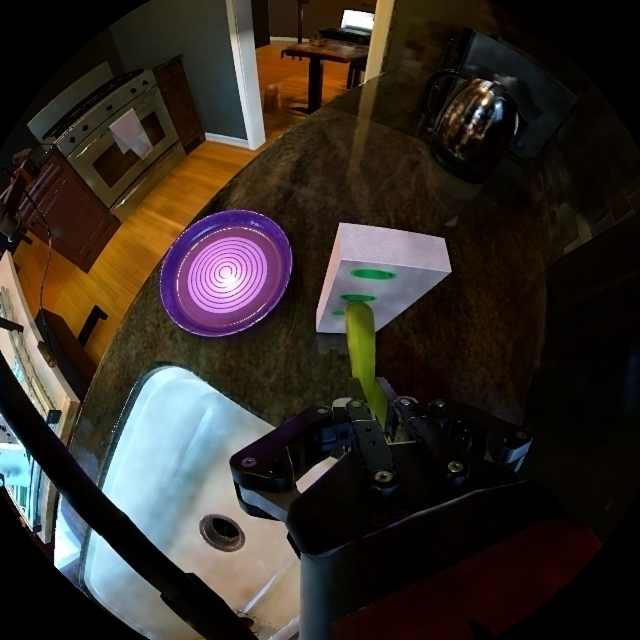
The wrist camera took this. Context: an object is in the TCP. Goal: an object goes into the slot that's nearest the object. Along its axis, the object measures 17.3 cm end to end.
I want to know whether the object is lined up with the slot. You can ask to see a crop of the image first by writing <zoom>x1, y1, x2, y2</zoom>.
<zoom>280, 280, 420, 420</zoom>
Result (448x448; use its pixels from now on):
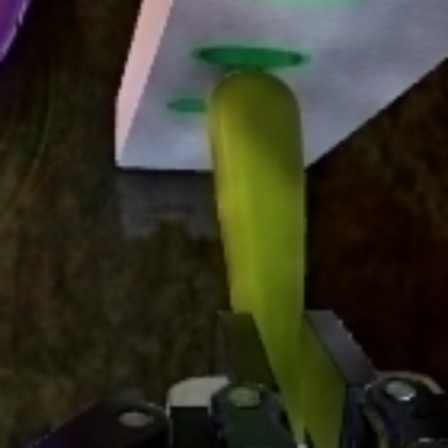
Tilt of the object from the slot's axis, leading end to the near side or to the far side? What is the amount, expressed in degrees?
far side, 6 degrees
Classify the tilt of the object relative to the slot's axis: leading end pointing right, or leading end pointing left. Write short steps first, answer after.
Leading end at [250, 71]
50 mm back along its center line: [264, 273]
If it were straight, that would be at [254, 277]
The difference has a component of 10.7 px right
At about 4.41 px/mm, that's 10.7 / 4.41 = 2.4 mm
Its back end leans asin(2.4 / 50) = 3° that way, so its leading end points left
Answer: left
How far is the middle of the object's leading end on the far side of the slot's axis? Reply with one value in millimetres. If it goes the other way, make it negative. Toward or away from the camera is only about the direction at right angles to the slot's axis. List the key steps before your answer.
Leading end at [250, 71], slot at [251, 57]
Gap along the axis ≈ 1.1 mm
Pushed straight in, it lands at [250, 67]
Its miss has a component of 9.9 px to the far side
Scale that way ≈ 1.48 px/mm
Offset = 9.9 / 1.48 = 6.7 mm
Answer: 6.7
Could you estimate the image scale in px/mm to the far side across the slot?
1.5
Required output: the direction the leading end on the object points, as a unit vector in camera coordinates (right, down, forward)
[-0.01, -0.92, 0.39]
